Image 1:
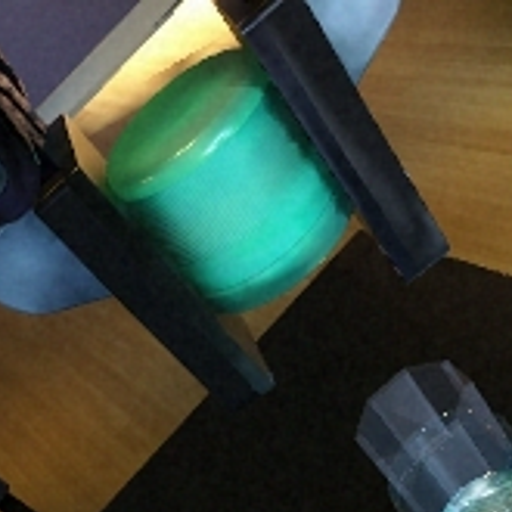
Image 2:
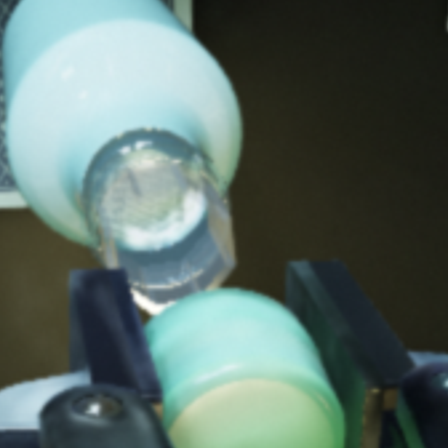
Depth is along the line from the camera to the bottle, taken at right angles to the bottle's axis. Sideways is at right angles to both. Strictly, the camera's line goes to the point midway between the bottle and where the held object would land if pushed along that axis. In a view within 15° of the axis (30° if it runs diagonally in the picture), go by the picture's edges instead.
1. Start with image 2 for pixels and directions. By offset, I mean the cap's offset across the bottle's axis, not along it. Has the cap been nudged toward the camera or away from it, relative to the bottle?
Away from it
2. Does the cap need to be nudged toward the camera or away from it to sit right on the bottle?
Toward it
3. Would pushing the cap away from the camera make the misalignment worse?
Yes
